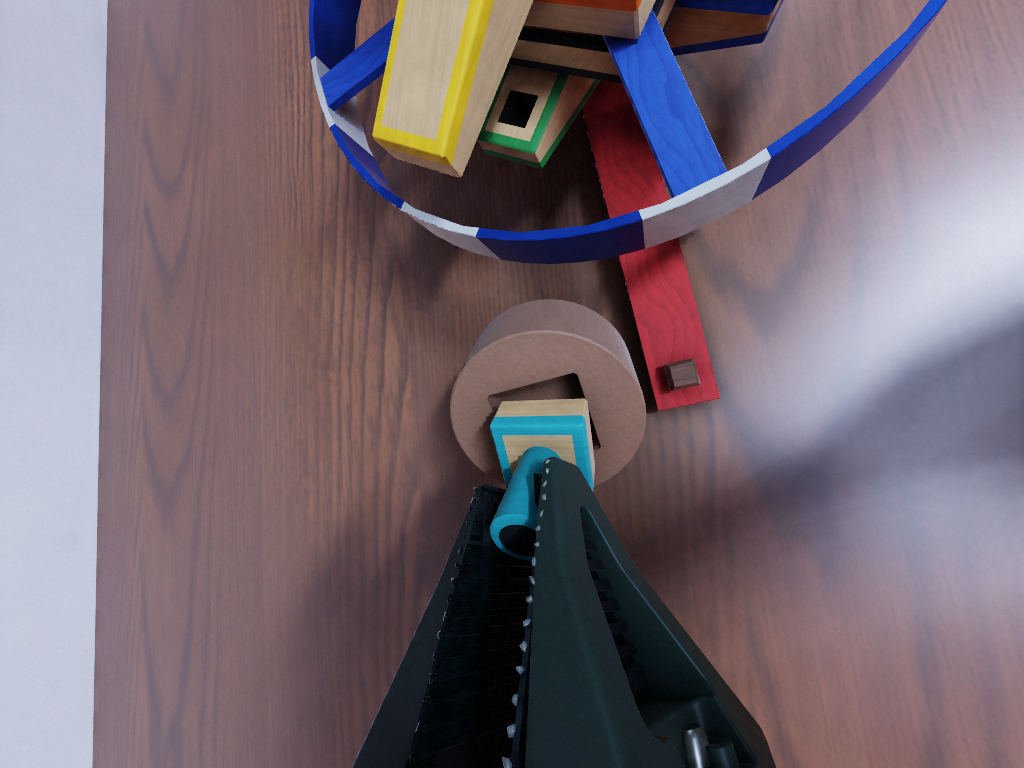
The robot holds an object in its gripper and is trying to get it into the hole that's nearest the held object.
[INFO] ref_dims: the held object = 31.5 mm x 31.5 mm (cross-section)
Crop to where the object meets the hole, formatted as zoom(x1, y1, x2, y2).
zoom(450, 320, 690, 560)
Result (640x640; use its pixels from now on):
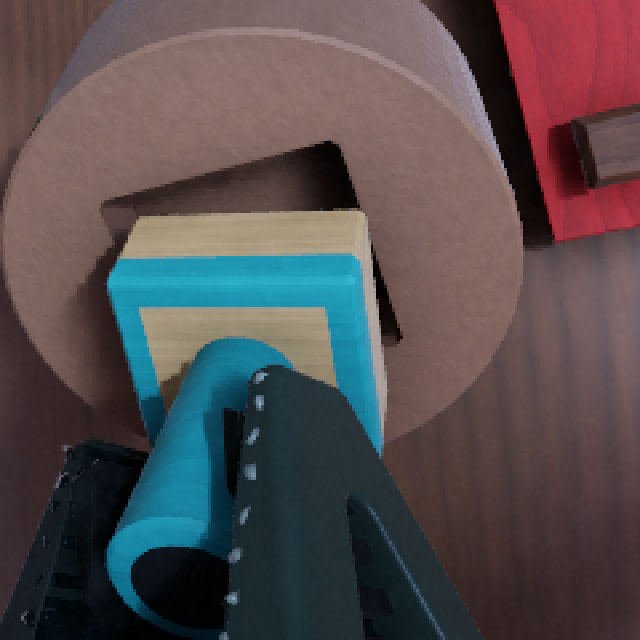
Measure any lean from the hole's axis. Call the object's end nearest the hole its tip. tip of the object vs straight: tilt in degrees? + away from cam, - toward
-4°
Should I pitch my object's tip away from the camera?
Yes.
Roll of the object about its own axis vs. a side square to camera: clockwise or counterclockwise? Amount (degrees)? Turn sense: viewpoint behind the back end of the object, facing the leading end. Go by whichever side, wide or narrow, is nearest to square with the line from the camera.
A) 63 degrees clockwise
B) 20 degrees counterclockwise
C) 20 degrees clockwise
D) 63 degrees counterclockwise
B
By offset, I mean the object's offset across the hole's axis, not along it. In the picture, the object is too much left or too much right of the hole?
Too much right
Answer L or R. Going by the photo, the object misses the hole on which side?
R
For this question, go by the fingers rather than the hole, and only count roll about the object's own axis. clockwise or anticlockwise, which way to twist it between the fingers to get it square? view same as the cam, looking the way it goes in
anticlockwise
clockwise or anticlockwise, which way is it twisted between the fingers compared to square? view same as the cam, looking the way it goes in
clockwise
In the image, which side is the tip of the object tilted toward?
Right
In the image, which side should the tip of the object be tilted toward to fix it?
Left
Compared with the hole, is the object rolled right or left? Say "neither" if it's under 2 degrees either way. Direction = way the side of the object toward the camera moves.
right
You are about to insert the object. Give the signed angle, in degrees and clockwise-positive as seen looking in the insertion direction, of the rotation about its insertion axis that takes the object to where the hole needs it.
-10°
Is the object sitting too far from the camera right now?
Yes
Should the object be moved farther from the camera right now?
No
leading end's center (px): (264, 302)
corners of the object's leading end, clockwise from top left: (134, 212), (366, 204), (388, 389), (177, 385)
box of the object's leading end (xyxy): [134, 204, 388, 389]
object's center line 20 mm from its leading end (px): (238, 403)
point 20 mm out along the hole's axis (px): (244, 362)
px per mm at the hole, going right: 7.0
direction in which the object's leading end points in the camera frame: [0.24, -0.52, 0.82]
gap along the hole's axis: 5.4 mm
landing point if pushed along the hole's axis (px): (265, 280)
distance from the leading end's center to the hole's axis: 2.1 mm
